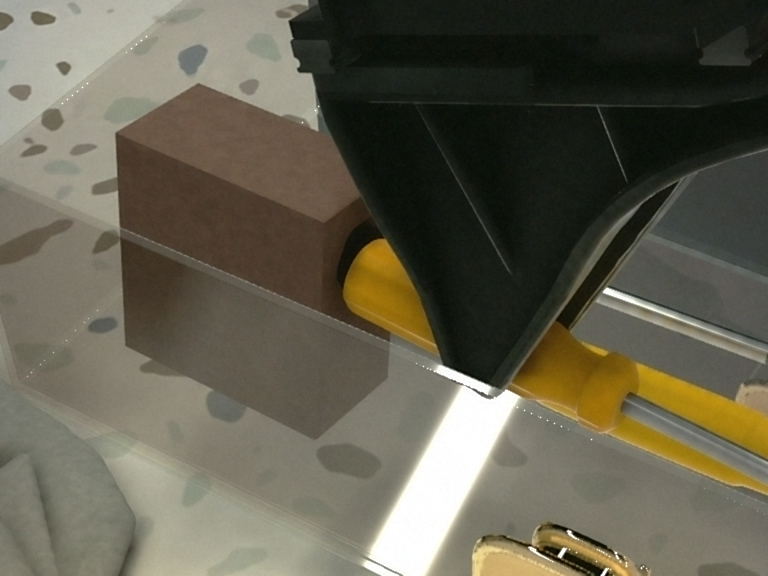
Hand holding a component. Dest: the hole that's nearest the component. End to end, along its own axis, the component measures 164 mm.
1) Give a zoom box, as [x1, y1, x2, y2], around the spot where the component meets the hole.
[200, 80, 530, 410]
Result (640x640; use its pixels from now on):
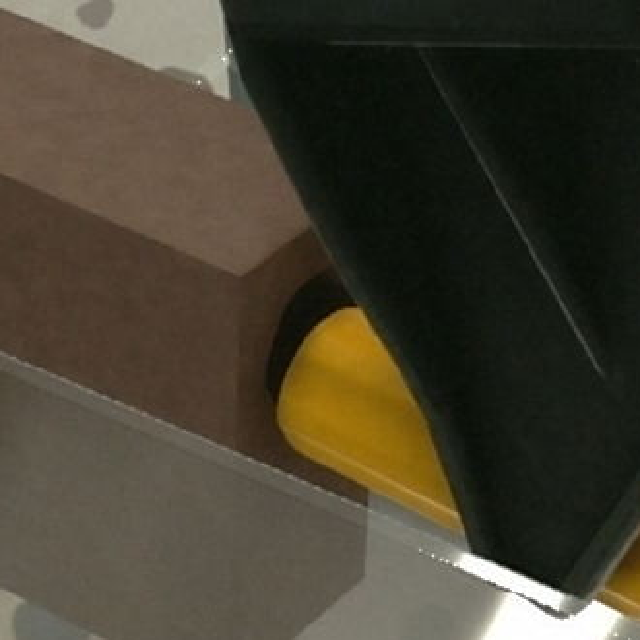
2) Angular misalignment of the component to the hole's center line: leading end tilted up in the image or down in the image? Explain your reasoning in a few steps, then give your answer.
Leading end at [313, 372]
10 mm back along its center line: [384, 407]
If it were straight, that would be at [385, 403]
The difference has a component of 3.4 px down in the image
At about 8.73 px/mm, that's 3.4 / 8.73 = 0.4 mm
Its rear end leans asin(0.4 / 10) = 2° that way, so its leading end points up in the image
=> Up
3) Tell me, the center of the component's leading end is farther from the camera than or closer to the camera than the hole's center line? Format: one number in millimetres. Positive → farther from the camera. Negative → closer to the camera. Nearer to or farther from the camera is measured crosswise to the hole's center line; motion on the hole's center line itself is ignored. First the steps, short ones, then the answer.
Leading end at [313, 372], hole at [312, 338]
Gap along the axis ≈ 2.1 mm
Pushed straight in, it lands at [299, 366]
Its miss has a component of 1.4 px closer to the camera
Scale that way ≈ 3.94 px/mm
Offset = 1.4 / 3.94 = 0.4 mm
=> -0.4
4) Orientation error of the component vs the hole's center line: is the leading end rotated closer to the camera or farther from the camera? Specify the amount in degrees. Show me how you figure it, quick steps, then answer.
If it were straight, the component would be seen about 63° from end-on
It's seen about 65° from end-on
Its rear end leans 65 - 63 = 2° farther from the camera, so its leading end points closer to the camera
=> Closer, 2°
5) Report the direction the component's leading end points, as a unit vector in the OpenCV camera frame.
[-0.82, -0.40, 0.41]
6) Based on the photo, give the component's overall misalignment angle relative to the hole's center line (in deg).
3°
